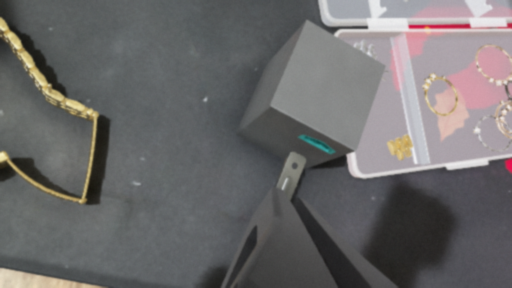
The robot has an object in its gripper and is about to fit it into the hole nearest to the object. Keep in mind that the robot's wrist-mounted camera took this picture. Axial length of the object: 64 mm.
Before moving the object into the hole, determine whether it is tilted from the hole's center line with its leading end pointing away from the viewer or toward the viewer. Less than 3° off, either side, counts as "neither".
toward
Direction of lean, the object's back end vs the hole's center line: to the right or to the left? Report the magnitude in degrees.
left, 1°
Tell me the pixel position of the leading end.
(298, 154)
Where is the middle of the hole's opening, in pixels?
(318, 143)
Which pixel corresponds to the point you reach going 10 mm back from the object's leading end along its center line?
(287, 182)
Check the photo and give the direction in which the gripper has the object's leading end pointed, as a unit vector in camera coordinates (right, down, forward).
[0.38, -0.91, 0.18]
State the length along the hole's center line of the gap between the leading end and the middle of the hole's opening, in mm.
6.0 mm
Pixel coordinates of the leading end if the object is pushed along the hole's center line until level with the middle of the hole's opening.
(304, 138)
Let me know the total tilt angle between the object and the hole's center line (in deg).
8°
